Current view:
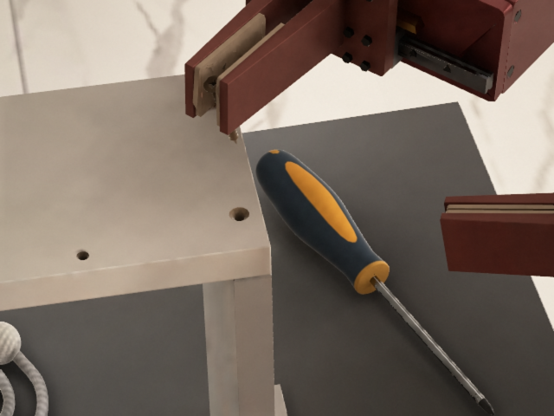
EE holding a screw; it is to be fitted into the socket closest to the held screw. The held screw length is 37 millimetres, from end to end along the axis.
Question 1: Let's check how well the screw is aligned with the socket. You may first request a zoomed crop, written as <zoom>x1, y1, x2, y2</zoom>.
<zoom>170, 130, 320, 280</zoom>
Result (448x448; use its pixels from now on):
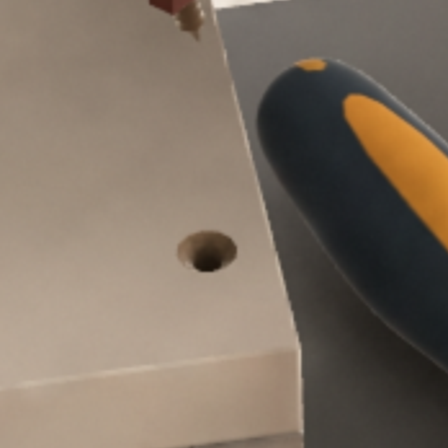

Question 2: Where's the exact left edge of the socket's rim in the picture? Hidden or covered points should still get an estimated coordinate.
x=180, y=252

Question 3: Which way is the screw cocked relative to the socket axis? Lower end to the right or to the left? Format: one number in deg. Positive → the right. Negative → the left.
11.5

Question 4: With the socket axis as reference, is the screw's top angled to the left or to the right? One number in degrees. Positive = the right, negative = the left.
-11.5

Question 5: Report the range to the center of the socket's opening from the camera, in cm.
73.0 cm

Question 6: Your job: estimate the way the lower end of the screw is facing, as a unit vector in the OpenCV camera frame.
[0.21, 0.55, 0.81]

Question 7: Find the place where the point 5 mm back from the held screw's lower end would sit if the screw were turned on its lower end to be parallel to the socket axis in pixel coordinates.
x=198, y=11

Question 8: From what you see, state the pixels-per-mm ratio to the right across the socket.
7.9

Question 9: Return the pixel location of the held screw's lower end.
x=199, y=42

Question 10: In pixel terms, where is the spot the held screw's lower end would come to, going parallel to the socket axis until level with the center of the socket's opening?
x=207, y=254

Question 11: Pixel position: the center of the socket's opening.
x=206, y=251

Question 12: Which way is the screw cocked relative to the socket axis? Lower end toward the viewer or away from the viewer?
away

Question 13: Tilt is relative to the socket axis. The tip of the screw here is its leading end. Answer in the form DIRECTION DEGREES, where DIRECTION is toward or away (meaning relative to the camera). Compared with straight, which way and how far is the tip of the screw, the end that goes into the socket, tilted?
away 12.9

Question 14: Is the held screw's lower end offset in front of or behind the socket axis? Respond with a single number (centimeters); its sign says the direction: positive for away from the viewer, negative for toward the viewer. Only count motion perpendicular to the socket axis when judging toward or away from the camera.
-0.1

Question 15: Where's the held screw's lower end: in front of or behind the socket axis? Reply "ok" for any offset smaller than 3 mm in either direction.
ok
